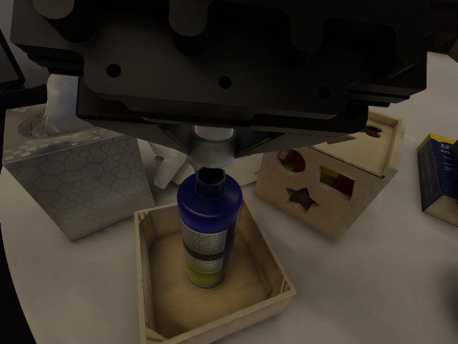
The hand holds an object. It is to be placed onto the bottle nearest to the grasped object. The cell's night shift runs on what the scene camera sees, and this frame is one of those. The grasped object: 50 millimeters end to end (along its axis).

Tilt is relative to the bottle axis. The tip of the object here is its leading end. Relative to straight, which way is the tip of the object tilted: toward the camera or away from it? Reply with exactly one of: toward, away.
toward

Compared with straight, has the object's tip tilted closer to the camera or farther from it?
Closer to the camera.

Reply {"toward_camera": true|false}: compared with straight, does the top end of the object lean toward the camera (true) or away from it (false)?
{"toward_camera": false}

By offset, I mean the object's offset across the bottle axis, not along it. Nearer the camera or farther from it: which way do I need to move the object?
Farther from it.

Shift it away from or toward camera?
Away

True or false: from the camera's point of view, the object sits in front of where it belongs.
True
